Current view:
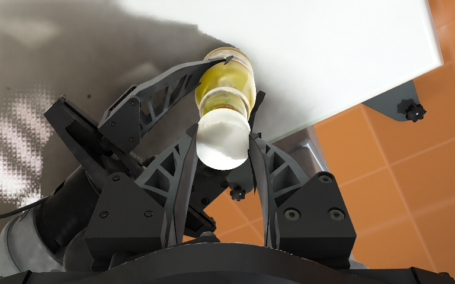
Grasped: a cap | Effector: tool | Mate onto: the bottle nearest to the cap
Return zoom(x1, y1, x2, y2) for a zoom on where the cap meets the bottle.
zoom(170, 80, 270, 180)
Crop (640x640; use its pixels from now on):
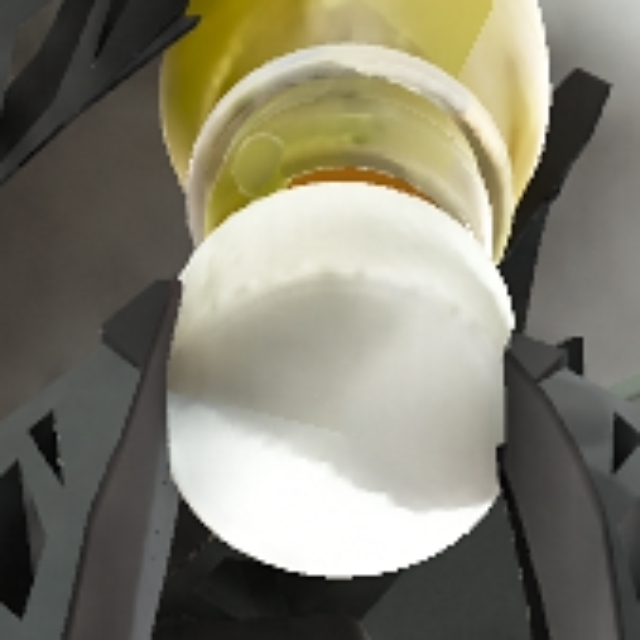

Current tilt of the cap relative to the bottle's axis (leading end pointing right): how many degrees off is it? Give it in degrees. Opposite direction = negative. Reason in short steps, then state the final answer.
Leading end at (341, 337)
10 mm back along its center line: (340, 393)
If it were straight, that would be at (338, 398)
The difference has a component of 2.0 px right
At about 11.5 px/mm, that's 2.0 / 11.5 = 0.2 mm
Its back end leans asin(0.2 / 10) = 1° that way, so its leading end points left
Answer: -1

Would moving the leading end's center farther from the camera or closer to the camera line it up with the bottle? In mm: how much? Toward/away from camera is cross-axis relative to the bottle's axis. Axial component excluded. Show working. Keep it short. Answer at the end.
Leading end at (341, 337), bottle at (339, 270)
Gap along the axis ≈ 6.9 mm
Pushed straight on, it lands at (343, 299)
Its miss has a component of 28.4 px farther from the camera
Scale that way ≈ 9.3 px/mm
Offset = 28.4 / 9.3 = 3.1 mm
Answer: closer, 3.1 mm

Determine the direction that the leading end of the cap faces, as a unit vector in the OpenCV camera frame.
[0.00, -0.50, 0.86]

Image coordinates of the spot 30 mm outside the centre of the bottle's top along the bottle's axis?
(329, 454)

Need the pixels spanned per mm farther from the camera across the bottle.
9.4

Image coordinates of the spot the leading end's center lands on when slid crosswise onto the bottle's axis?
(337, 308)
